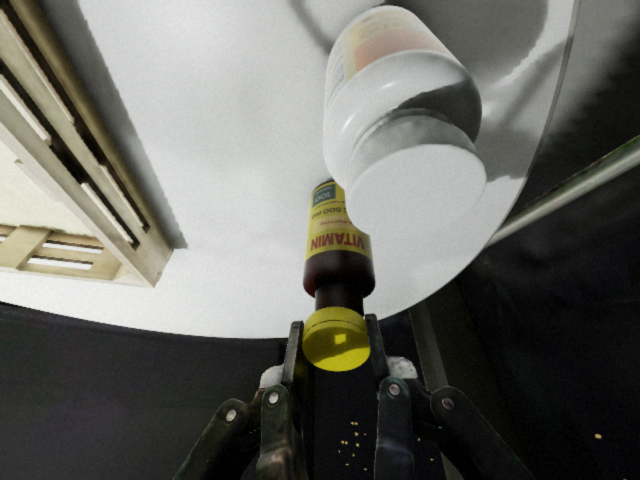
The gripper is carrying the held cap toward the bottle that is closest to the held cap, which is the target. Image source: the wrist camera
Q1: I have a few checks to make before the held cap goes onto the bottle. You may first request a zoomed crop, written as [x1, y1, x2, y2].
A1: [270, 270, 380, 380]
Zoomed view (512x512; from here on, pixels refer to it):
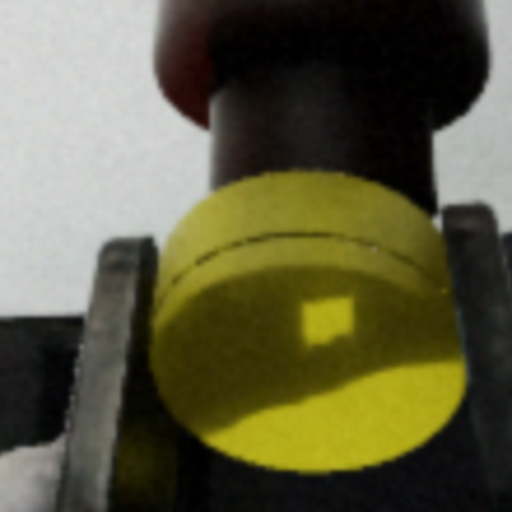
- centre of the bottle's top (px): (321, 211)
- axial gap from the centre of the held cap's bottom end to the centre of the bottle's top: 9.2 mm
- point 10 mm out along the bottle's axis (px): (322, 286)

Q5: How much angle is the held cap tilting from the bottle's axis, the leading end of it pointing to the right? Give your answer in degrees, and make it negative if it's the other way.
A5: 0

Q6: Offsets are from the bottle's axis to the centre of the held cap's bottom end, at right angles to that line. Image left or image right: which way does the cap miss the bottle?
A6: Image left
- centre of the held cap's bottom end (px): (307, 280)
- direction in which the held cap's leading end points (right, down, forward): [0.06, -0.47, 0.88]
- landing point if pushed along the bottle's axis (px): (306, 212)

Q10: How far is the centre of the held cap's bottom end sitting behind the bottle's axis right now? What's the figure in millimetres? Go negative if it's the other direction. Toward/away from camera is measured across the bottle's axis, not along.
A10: 0.4

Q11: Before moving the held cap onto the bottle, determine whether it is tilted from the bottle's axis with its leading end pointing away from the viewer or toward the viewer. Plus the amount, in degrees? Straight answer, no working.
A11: away, 26 degrees

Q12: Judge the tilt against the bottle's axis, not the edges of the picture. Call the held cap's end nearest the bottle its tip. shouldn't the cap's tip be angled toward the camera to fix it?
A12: yes
